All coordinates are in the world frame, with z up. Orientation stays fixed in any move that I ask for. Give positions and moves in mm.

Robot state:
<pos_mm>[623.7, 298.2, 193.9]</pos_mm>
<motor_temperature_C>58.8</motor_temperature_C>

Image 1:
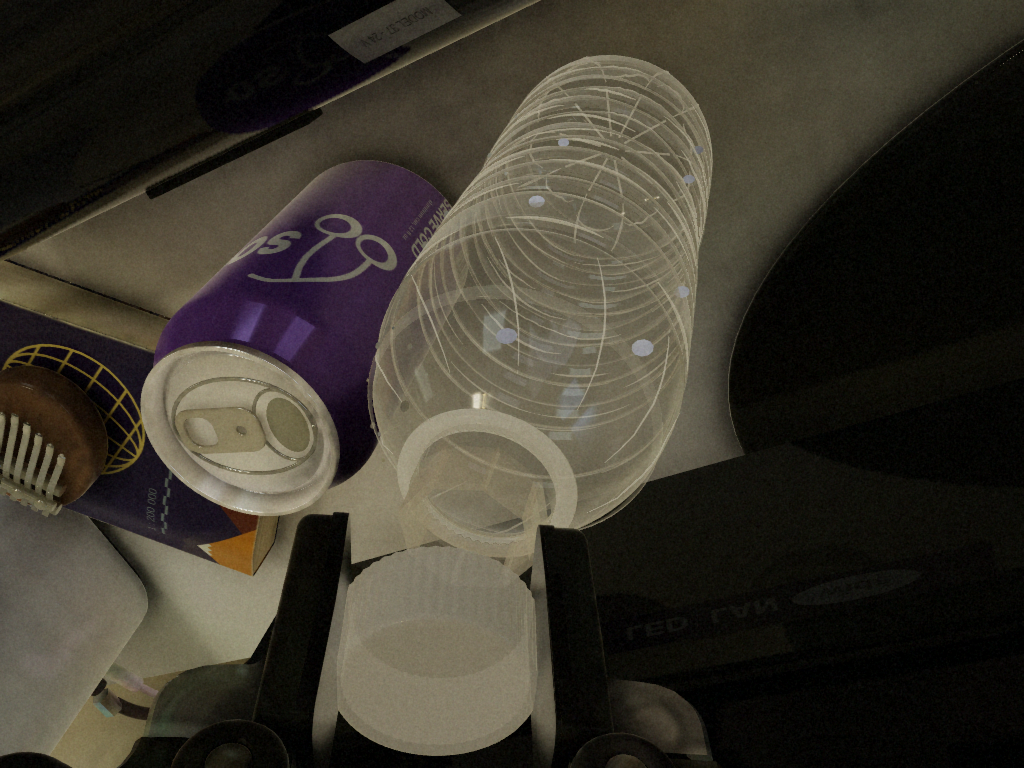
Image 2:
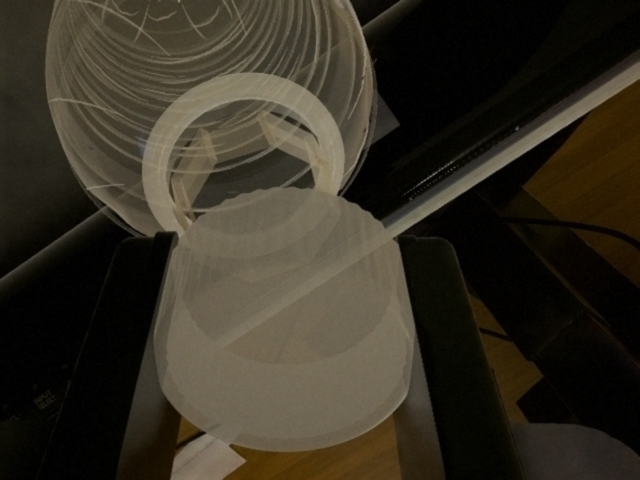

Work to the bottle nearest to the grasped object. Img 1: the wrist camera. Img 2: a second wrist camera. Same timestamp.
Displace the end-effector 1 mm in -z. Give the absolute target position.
[623.7, 298.2, 192.9]
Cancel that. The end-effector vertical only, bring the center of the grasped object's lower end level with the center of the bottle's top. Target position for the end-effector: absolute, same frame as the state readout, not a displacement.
[623.7, 298.2, 175.7]
